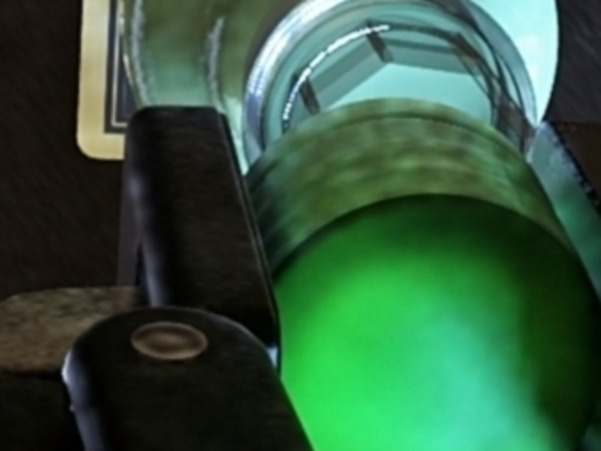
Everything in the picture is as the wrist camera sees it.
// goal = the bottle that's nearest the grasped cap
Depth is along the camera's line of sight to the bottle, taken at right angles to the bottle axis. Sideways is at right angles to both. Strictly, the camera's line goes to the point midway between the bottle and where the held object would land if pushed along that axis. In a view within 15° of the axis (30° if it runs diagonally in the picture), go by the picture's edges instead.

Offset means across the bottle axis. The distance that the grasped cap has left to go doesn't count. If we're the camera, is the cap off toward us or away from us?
away from us
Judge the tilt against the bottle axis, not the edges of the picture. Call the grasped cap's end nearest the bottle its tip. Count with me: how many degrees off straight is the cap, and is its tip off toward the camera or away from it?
10 degrees, toward the camera.
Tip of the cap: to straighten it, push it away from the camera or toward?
Away
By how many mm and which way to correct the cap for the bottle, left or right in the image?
4.9 mm right
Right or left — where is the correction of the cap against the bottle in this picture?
Right
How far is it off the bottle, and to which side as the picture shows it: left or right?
4.9 mm to the left
